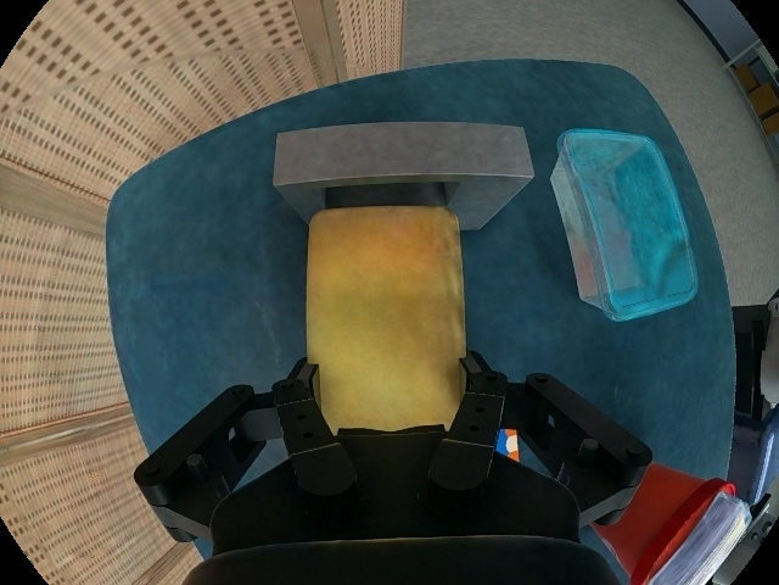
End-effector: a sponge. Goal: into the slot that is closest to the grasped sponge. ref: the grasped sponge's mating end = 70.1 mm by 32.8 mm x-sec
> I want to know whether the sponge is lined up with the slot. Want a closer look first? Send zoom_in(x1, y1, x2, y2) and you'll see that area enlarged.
zoom_in(160, 70, 590, 500)
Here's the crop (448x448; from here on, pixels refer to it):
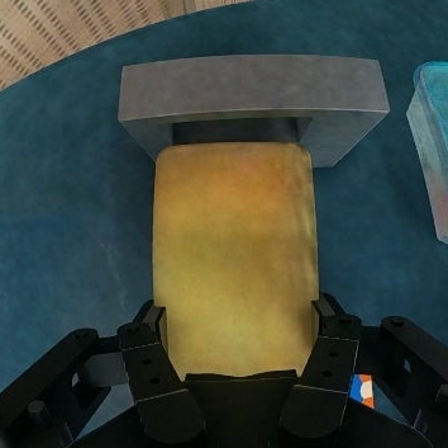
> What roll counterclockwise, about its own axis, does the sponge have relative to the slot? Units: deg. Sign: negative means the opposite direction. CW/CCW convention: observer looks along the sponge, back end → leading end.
-0.3
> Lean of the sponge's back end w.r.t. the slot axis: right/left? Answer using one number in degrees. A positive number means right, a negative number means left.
-0.8
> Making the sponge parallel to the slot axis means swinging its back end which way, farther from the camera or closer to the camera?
Farther
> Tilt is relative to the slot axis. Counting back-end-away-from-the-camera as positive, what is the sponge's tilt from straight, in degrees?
-4.7 degrees
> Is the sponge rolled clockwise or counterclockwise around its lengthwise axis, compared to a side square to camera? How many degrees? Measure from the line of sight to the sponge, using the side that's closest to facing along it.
Counterclockwise, 0.2°
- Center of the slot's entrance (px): x=235, y=132
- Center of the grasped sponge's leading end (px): x=231, y=154
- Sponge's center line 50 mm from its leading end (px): x=235, y=257
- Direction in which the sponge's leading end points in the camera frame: [-0.04, -0.99, 0.15]
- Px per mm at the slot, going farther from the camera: 0.7
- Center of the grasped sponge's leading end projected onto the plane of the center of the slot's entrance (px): x=230, y=133
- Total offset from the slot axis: 2 mm
